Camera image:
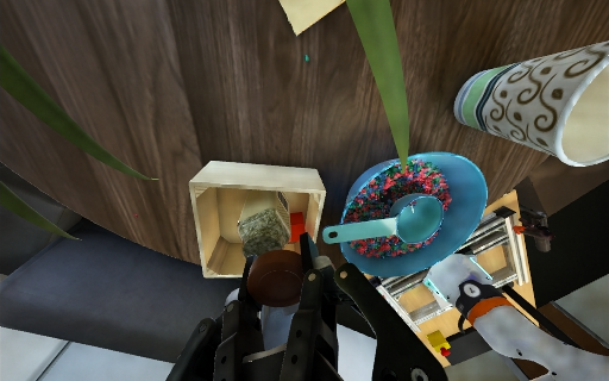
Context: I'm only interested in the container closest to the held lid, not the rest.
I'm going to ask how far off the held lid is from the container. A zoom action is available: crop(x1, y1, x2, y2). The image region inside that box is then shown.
crop(200, 200, 340, 340)
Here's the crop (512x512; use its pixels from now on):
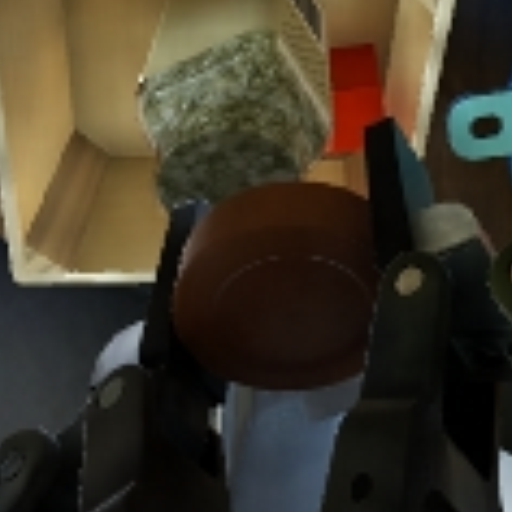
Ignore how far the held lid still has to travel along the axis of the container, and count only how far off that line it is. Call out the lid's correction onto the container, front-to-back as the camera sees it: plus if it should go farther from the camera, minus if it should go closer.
+8 mm
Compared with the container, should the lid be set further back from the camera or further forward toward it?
Further back
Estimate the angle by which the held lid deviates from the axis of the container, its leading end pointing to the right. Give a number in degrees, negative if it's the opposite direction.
2
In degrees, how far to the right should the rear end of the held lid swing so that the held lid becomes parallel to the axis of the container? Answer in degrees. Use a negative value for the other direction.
2
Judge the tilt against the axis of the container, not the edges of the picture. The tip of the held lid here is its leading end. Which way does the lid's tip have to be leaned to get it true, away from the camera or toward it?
Toward
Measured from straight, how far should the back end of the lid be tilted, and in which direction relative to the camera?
3°, away from the camera
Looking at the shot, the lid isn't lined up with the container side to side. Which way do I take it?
Left
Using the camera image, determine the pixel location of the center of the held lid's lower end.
(295, 266)
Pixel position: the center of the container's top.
(229, 190)
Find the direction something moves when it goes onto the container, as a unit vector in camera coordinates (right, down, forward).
[-0.10, -0.46, 0.88]
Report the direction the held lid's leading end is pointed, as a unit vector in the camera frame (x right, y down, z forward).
[-0.07, -0.41, 0.91]
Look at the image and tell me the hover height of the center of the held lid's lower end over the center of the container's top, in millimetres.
28 mm
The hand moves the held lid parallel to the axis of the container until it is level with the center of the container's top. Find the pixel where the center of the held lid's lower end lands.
(295, 167)
